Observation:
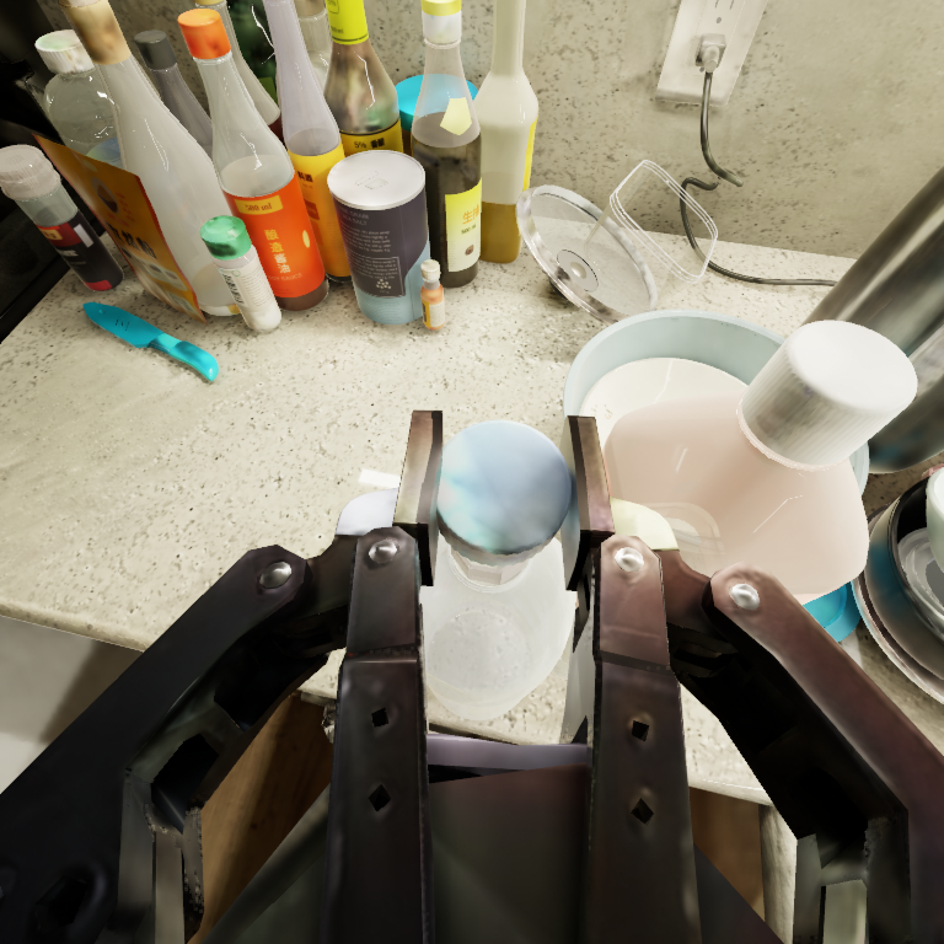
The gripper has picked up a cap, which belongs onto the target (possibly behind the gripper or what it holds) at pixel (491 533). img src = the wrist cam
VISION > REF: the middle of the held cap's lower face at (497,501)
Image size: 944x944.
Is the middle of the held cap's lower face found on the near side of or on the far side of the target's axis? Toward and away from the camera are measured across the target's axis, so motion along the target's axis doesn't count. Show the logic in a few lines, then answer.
Leading end at (497,501), target at (491,533)
Gap along the axis ≈ 36.0 mm
Pushed straight on, it lands at (491,552)
Its miss has a component of 19.1 px to the near side
Scale that way ≈ 2.98 px/mm
Offset = 19.1 / 2.98 = 6.4 mm
So: Near side
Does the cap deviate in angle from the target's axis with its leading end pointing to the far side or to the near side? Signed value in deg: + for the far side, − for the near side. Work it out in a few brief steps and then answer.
Leading end at (497,501)
10 mm back along its center line: (499,489)
If it were straight, that would be at (499,482)
The difference has a component of 6.2 px to the near side
At about 3.82 px/mm, that's 6.2 / 3.82 = 1.6 mm
Its top leans asin(1.6 / 10) = 9° that way, so its leading end points to the far side
So: 9
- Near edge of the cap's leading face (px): (490,566)
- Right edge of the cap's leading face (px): (562,509)
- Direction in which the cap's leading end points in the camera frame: [-0.01, 0.35, 0.94]
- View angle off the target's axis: 23°
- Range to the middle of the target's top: 15.9 cm
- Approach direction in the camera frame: [-0.01, 0.50, 0.87]
